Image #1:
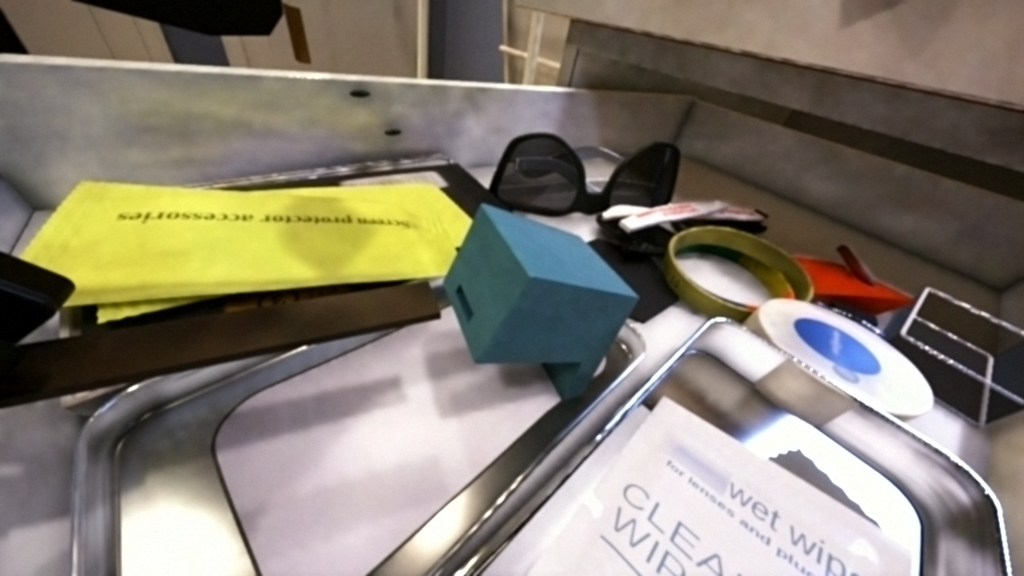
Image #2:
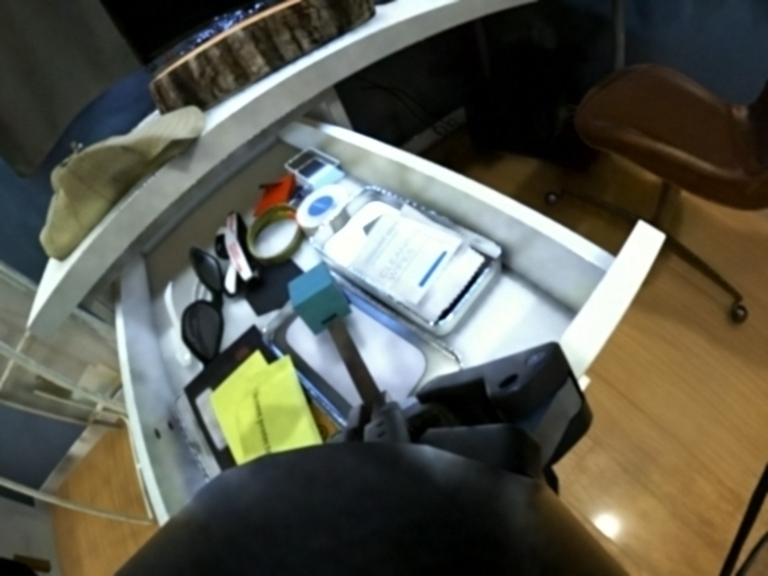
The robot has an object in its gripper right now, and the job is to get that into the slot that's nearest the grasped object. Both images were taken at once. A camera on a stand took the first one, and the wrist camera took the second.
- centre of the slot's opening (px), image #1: (464, 302)
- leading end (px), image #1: (435, 299)
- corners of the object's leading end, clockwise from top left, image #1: (430, 280), (440, 312), (441, 319), (431, 287)
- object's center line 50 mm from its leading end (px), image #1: (144, 353)
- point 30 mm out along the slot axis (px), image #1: (330, 287)
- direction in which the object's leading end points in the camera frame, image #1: [0.92, -0.17, 0.35]
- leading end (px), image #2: (333, 321)
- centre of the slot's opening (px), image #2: (329, 319)
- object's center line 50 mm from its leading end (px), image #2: (368, 389)
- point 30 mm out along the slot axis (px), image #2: (338, 345)
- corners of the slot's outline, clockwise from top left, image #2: (320, 322), (335, 312), (337, 316), (323, 325)
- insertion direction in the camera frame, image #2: [-0.32, -0.41, 0.85]
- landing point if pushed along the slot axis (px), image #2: (330, 314)
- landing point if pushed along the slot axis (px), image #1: (471, 303)
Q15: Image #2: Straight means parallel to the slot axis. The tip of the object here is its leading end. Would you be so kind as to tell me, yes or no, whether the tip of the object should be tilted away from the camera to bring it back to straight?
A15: Yes
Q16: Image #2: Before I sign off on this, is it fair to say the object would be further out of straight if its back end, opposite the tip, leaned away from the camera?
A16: Yes
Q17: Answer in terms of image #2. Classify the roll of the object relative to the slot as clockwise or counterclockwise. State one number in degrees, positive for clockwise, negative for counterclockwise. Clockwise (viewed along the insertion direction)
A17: 1.7
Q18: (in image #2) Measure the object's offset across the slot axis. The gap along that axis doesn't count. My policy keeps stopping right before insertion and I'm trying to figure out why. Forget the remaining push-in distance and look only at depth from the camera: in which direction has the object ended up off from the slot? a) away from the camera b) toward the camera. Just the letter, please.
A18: b
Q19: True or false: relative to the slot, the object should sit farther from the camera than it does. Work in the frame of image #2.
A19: True
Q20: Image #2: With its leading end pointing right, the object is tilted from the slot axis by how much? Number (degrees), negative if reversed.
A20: -4.5
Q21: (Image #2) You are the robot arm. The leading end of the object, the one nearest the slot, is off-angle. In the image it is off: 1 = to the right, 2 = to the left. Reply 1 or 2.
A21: 2
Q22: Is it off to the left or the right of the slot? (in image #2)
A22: right
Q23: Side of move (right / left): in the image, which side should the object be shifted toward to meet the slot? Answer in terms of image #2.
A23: Left
